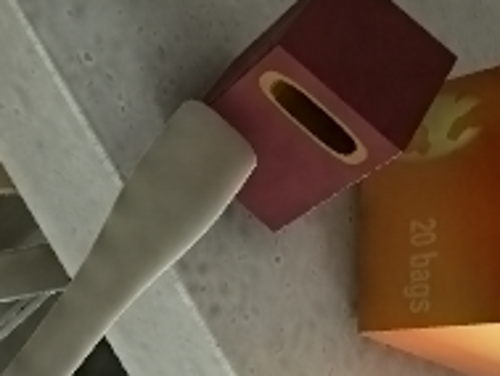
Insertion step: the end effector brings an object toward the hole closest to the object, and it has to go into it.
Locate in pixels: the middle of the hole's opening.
[312, 117]

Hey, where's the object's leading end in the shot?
[223, 127]

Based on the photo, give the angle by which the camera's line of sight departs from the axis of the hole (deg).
44

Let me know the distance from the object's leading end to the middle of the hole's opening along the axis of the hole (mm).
5.8

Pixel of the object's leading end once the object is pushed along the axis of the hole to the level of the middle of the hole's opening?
[234, 113]

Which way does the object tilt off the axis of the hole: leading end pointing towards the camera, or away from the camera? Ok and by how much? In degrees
6 degrees away

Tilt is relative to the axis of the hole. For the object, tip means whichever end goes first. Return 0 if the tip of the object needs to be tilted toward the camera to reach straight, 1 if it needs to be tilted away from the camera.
0

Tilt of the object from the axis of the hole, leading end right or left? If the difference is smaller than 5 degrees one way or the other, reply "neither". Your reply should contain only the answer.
neither

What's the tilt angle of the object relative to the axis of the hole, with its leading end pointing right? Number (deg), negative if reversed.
-1

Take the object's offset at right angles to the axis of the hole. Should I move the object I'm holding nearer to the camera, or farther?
I should move it nearer.

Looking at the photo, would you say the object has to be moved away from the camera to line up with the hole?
No
